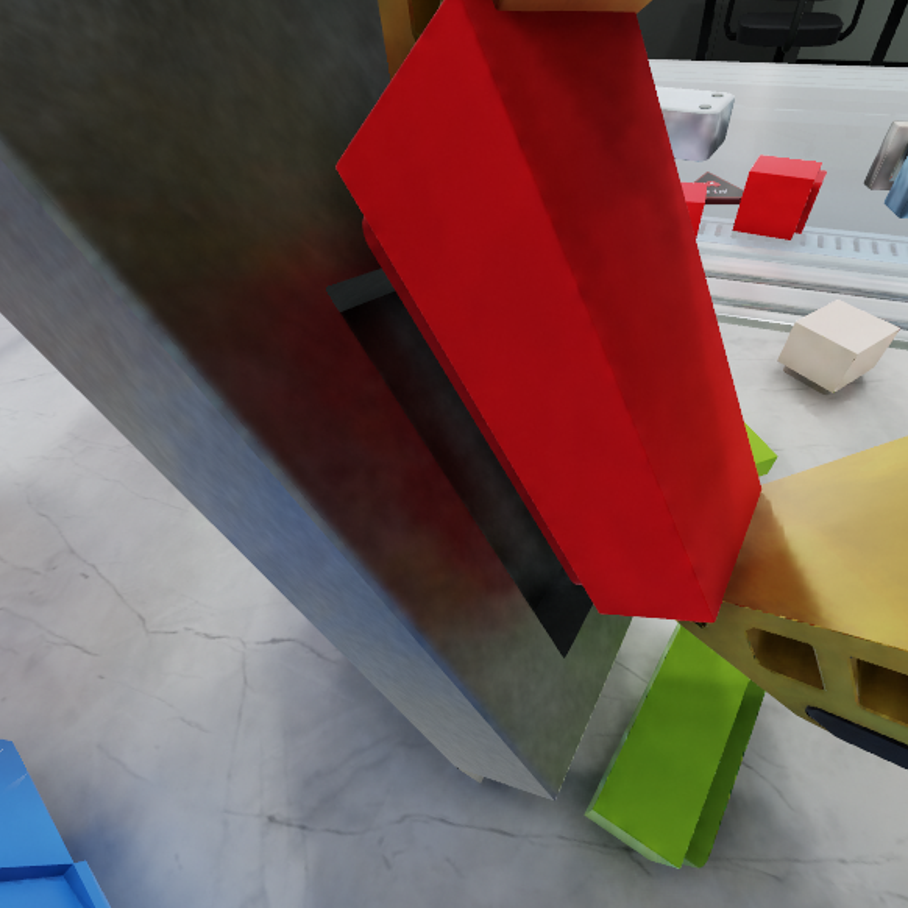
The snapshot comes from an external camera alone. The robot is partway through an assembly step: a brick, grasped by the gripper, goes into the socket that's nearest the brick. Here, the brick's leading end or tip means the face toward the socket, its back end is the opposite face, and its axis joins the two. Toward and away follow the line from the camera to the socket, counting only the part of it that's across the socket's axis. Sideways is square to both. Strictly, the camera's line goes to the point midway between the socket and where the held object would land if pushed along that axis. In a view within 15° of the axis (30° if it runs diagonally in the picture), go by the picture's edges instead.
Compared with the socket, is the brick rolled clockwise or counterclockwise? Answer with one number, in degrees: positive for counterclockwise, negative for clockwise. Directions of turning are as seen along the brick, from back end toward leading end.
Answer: 2

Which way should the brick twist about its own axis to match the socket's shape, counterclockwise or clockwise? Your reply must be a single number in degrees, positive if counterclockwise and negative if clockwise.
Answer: -2

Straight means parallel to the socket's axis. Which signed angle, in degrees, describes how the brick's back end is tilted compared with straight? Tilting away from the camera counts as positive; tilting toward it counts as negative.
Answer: -5°

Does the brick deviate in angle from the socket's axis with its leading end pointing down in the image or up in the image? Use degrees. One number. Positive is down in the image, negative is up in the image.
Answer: -2

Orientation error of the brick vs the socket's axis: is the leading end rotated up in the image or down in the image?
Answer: up

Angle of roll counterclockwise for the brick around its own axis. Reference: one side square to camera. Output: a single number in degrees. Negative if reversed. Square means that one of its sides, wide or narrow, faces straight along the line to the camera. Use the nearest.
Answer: 15

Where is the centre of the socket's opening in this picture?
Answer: [523, 462]

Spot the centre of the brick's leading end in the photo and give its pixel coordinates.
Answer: [535, 404]

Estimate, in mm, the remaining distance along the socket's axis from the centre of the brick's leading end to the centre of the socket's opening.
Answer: 5.6 mm

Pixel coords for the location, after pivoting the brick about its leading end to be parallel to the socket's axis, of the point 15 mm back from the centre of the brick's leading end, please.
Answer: [619, 371]

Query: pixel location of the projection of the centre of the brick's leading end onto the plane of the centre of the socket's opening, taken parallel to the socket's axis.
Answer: [510, 414]
